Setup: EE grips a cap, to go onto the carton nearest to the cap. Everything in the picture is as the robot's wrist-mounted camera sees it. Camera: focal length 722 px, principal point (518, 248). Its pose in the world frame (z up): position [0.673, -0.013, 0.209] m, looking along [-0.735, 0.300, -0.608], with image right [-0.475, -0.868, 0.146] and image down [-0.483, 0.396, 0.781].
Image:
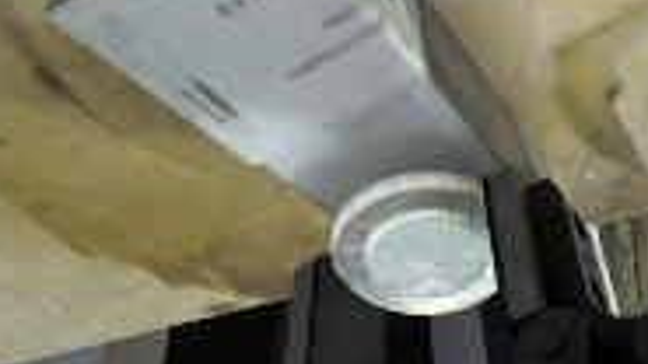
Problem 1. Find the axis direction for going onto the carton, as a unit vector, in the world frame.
[0.00, 0.00, -1.00]

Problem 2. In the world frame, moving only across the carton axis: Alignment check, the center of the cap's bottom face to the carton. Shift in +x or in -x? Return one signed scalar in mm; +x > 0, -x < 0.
3

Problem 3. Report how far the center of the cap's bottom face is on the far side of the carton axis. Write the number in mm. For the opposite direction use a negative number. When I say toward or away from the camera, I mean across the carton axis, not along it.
4

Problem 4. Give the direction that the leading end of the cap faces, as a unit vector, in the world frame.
[-0.09, 0.02, -1.00]

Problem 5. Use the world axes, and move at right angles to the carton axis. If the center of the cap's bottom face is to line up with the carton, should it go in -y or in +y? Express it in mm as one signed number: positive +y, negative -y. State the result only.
-3

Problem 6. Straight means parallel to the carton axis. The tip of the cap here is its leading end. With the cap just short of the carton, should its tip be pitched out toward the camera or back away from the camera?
Out toward the camera

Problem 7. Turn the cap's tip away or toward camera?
toward
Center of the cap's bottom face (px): (427, 239)
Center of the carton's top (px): (427, 201)
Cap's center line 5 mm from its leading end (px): (428, 257)
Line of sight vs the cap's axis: 46°
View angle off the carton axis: 48°
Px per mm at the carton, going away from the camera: 3.2
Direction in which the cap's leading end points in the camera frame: [-0.12, -0.73, 0.67]
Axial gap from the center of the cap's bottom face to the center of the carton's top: 7 mm
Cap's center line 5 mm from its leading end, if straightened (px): (429, 258)
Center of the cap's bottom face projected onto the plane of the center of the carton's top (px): (425, 214)
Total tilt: 5°
